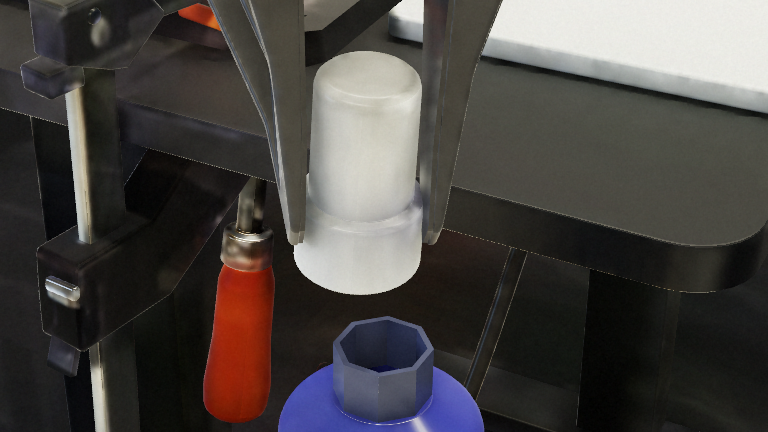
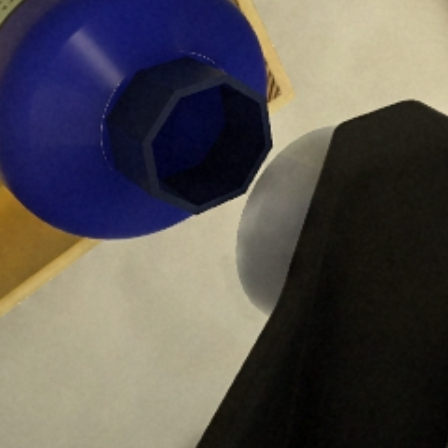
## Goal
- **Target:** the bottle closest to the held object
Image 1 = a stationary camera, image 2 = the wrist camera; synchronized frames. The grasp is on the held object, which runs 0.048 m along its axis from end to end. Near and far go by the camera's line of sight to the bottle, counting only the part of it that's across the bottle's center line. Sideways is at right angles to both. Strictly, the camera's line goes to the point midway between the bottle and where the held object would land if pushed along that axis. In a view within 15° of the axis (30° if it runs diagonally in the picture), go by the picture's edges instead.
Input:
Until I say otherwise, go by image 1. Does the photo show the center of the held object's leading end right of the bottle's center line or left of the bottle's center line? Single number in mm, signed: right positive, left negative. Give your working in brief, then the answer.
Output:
Leading end at (357, 255), bottle at (383, 345)
Gap along the axis ≈ 25.3 mm
Pushed straight on, it lands at (356, 344)
Its miss has a component of 26.9 px left
Scale that way ≈ 4.25 px/mm
Offset = 26.9 / 4.25 = 6.3 mm
=> -6.3

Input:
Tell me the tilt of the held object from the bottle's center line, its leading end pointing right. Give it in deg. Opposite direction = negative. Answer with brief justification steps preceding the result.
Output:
Leading end at (357, 255)
30 mm back along its center line: (362, 145)
If it were straight, that would be at (358, 140)
The difference has a component of 4.9 px right
At about 4.63 px/mm, that's 4.9 / 4.63 = 1.1 mm
Its tail end leans asin(1.1 / 30) = 2° that way, so its leading end points left
=> -2

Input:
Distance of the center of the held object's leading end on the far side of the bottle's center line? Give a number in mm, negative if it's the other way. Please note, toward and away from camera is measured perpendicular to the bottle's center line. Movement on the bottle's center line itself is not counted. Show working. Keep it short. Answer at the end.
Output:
Image 1: leading end at (357, 255), bottle at (383, 345)
Image 2: leading end at (321, 222), bottle at (212, 144)
Let g be the gap along the axis, d the offset away from image 1's camera, and s the offset to the right in image 1
s ≈ -6.3 mm
In image 1 it looks 20.2 mm out along the axis: 0.8 g + 0.6 d + 0.01 s = 20.2
In image 2 it looks 1.8 mm across the axis (down is positive): 0.96 d - 0.27 s = 1.8
Solving: g = 25.3 mm, d = 0.1 mm
=> 0.1

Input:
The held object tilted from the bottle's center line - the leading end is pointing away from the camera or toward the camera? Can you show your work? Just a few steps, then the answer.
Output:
Leading end at (357, 255)
30 mm back along its center line: (362, 145)
If it were straight, that would be at (358, 140)
The difference has a component of 4.5 px toward the camera
At about 2.29 px/mm, that's 4.5 / 2.29 = 2.0 mm
Its tail end leans asin(2.0 / 30) = 4° that way, so its leading end points away from the camera
=> away
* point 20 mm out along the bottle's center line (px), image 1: (384, 275)
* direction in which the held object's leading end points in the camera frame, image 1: [-0.05, 0.81, 0.59]
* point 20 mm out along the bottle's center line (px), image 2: (280, 184)
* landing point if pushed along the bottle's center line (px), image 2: (232, 169)

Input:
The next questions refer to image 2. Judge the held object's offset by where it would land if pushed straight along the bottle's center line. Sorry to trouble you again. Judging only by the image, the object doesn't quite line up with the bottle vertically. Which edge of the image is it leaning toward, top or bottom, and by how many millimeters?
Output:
Bottom, 1.7 mm

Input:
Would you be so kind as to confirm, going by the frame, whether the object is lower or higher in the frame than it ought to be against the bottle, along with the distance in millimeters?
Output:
Lower, 1.7 mm
